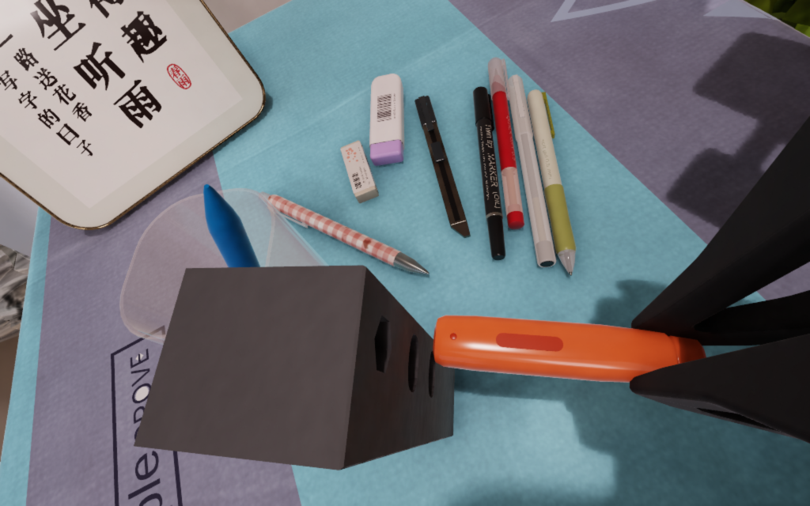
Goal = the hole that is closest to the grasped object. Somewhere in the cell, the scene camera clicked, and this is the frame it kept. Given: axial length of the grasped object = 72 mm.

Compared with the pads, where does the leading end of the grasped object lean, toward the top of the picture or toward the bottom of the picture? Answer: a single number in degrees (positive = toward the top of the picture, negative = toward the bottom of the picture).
-8

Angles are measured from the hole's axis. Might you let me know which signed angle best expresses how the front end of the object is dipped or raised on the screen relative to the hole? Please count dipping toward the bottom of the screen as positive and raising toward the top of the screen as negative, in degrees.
-3°

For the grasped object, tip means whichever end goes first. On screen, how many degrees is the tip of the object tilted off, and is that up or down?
3°, up

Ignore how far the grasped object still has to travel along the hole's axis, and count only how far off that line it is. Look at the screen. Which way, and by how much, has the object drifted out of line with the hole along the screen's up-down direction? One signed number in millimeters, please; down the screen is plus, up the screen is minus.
-7 mm

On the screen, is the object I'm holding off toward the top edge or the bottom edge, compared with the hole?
top

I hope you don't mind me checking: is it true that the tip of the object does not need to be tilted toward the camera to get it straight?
Yes

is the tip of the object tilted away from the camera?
no

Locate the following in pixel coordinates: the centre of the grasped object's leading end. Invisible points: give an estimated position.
(434, 339)

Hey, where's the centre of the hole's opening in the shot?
(413, 362)

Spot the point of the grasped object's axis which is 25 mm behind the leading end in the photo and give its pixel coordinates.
(519, 346)

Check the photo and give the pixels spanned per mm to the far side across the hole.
0.7

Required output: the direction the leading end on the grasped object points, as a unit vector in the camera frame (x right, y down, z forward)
[-0.98, -0.03, 0.20]

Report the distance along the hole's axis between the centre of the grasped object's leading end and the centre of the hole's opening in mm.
6 mm

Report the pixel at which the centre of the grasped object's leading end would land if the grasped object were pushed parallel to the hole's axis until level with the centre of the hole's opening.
(415, 339)

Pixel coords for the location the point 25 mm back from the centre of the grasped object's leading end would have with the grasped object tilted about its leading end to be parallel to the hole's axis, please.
(519, 342)
